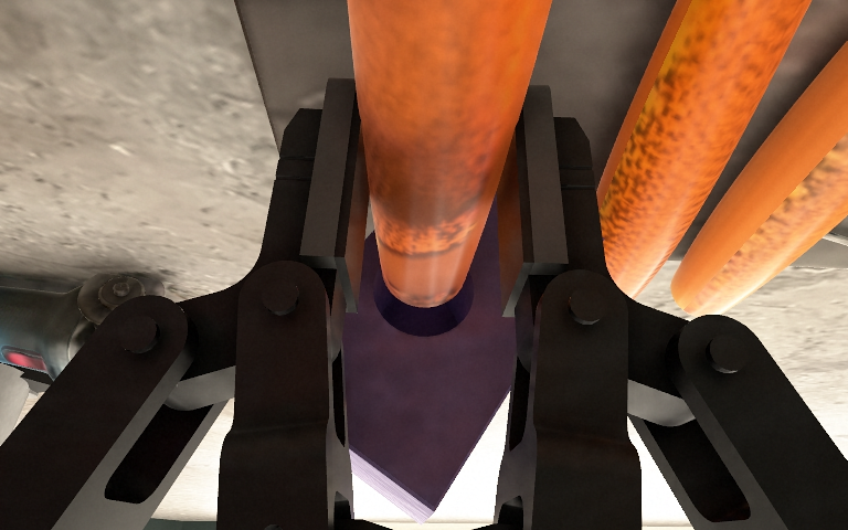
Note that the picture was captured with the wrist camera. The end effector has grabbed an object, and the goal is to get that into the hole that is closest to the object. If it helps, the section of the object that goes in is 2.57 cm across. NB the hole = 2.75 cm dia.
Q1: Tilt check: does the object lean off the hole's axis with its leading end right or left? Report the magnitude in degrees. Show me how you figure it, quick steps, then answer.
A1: Leading end at (424, 271)
50 mm back along its center line: (434, 156)
If it were straight, that would be at (438, 155)
The difference has a component of 4.5 px left
At about 5.17 px/mm, that's 4.5 / 5.17 = 0.9 mm
Its tail end leans asin(0.9 / 50) = 1° that way, so its leading end points right
Answer: 1° right

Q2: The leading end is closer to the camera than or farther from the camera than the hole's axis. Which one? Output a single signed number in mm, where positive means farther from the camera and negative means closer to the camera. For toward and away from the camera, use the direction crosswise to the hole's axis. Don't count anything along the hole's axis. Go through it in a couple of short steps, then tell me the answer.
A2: Leading end at (424, 271), hole at (423, 288)
Gap along the axis ≈ 2.4 mm
Pushed straight in, it lands at (423, 275)
Its miss has a component of 13.3 px farther from the camera
Scale that way ≈ 3.3 px/mm
Offset = 13.3 / 3.3 = 4.0 mm
Answer: 4.0

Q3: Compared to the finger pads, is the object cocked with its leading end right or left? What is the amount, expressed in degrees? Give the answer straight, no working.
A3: 1° left

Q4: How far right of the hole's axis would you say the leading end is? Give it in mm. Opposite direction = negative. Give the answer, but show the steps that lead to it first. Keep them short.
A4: Leading end at (424, 271), hole at (423, 288)
Gap along the axis ≈ 2.4 mm
Pushed straight in, it lands at (423, 275)
Its miss has a component of 2.0 px left
Scale that way ≈ 3.66 px/mm
Offset = 2.0 / 3.66 = 0.5 mm
Answer: -0.5
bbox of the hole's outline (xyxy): [372, 244, 473, 336]
